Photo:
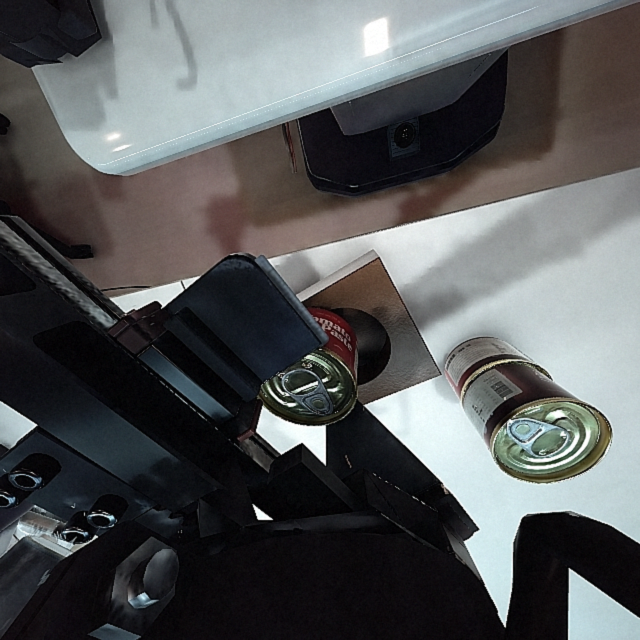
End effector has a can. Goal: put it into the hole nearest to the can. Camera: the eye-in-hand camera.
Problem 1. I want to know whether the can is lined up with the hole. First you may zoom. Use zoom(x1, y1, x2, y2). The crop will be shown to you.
zoom(200, 270, 420, 490)
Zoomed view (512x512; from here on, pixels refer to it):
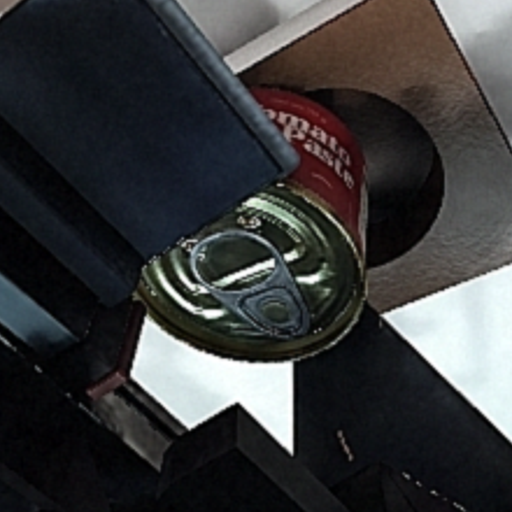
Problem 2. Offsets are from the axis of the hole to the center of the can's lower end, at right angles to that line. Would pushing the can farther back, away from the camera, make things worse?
No
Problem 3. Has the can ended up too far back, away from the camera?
No
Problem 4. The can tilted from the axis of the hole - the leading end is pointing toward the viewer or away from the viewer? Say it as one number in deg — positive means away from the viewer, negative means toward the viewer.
-8
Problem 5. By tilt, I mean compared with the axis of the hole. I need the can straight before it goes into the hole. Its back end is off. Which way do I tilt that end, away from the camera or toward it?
Toward the camera.
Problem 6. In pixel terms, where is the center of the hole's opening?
(337, 186)
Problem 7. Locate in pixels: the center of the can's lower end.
(269, 173)
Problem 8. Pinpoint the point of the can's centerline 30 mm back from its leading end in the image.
(245, 249)
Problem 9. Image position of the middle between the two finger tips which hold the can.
(256, 201)
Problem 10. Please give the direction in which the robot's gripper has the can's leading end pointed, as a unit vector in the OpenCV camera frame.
[0.17, -0.48, 0.86]
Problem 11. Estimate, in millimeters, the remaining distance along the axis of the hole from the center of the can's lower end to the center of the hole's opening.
3.9 mm
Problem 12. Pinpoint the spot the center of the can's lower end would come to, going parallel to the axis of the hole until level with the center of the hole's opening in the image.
(271, 166)
